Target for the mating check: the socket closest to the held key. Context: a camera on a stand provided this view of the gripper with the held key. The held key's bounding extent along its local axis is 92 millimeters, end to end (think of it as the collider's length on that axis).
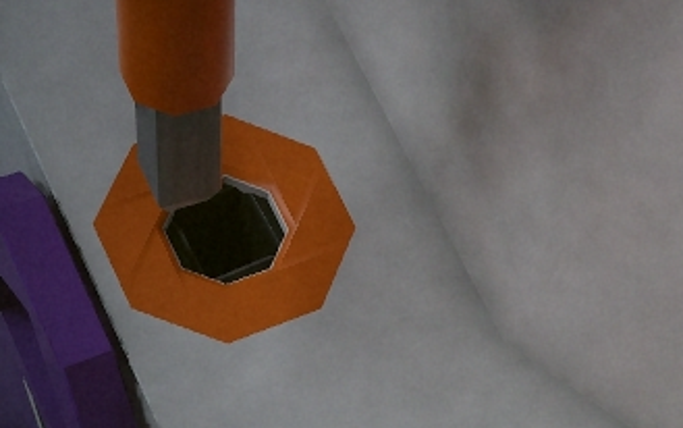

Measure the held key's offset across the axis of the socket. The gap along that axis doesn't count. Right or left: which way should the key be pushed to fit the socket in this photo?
It should be pushed to the right.

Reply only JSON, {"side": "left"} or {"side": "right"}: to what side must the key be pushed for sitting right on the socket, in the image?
{"side": "right"}

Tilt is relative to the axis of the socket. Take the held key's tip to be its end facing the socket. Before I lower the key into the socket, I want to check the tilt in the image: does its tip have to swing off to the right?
No

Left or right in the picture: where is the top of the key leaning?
Left

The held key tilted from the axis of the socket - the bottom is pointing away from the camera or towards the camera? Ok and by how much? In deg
Towards, 9°

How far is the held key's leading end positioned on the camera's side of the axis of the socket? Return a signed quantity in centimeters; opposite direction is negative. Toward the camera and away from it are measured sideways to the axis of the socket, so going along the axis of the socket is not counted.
0.5

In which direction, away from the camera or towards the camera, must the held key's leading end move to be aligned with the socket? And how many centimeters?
Away, 0.5 cm

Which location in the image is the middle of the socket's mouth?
x=226, y=225

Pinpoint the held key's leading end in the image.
x=179, y=189

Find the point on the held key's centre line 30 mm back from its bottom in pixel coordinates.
x=176, y=28

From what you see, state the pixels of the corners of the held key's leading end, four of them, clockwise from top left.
x=144, y=177, x=196, y=162, x=215, y=202, x=163, y=217

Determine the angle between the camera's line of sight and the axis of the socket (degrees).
27°

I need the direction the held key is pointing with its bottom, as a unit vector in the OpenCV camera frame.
[-0.18, 0.60, 0.78]

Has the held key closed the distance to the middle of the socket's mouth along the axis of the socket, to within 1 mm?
No

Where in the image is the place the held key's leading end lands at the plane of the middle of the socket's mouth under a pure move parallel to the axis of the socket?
x=175, y=254
